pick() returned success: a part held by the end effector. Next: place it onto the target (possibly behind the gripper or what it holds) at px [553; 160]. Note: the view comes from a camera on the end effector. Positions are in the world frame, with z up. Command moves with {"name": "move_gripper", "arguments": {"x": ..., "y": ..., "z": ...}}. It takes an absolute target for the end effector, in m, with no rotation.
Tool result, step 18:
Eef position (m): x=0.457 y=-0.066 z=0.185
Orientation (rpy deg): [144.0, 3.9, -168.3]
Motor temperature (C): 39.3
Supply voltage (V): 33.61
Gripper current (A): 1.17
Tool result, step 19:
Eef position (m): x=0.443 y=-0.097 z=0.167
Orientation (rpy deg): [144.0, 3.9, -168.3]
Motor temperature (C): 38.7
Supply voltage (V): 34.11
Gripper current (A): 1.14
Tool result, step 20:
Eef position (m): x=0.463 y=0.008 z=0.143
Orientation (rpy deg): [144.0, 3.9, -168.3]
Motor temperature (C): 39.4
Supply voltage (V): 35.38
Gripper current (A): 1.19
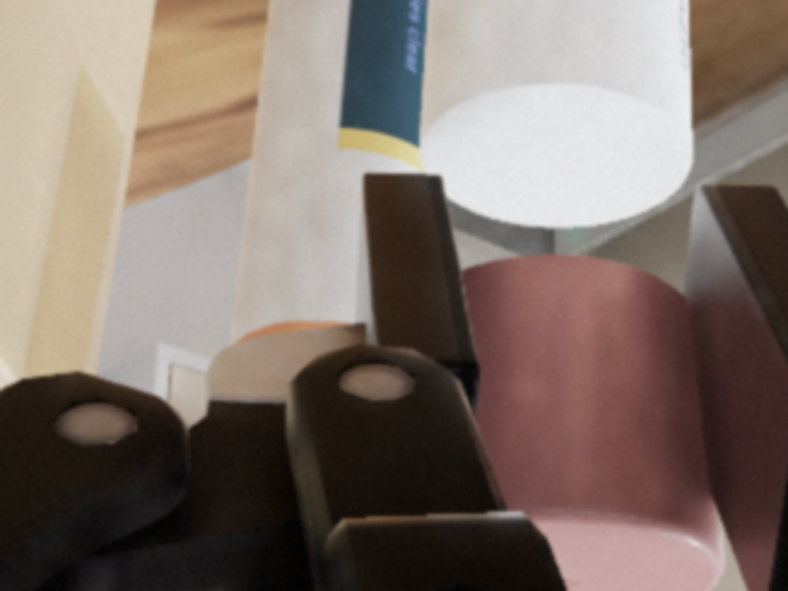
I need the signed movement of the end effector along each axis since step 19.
x=0.020 y=0.105 z=-0.024
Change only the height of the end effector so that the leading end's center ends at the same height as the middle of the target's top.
{"name": "move_gripper", "arguments": {"x": 0.463, "y": 0.008, "z": 0.122}}
